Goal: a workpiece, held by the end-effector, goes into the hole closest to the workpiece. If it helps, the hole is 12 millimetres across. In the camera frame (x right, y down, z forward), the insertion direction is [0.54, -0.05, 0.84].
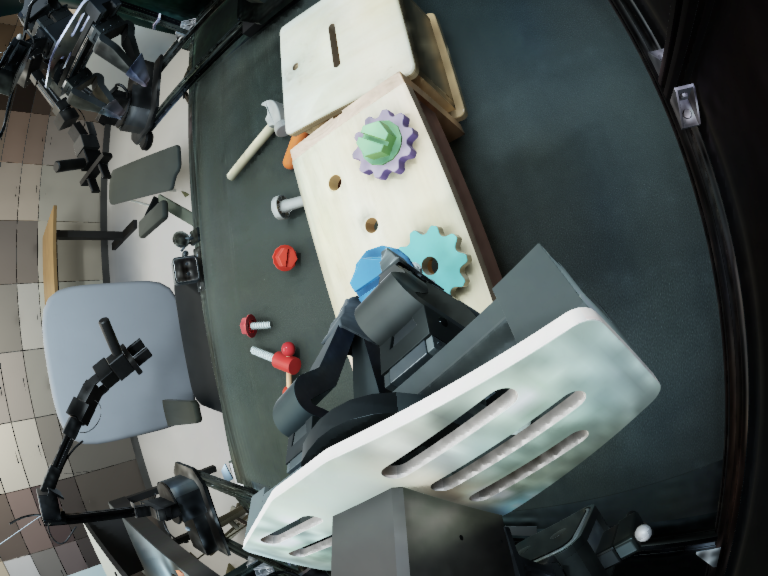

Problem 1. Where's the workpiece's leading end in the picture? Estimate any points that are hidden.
(414, 270)
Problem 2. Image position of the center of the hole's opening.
(429, 265)
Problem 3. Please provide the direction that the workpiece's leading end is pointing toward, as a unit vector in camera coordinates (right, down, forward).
[0.41, -0.14, 0.90]
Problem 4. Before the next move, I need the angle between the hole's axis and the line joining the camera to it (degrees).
26
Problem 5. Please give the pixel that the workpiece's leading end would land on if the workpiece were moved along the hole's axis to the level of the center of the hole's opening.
(425, 270)
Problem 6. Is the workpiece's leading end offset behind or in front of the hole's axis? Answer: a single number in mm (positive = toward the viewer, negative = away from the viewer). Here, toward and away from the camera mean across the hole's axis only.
-2.9
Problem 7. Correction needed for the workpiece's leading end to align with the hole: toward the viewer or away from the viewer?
Toward
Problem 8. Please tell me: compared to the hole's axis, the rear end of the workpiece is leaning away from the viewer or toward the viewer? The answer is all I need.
Toward
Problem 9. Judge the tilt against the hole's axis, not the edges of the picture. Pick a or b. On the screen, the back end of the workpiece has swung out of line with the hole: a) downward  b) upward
a
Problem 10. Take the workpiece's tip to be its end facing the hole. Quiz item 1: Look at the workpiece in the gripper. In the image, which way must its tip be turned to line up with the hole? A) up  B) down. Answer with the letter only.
B
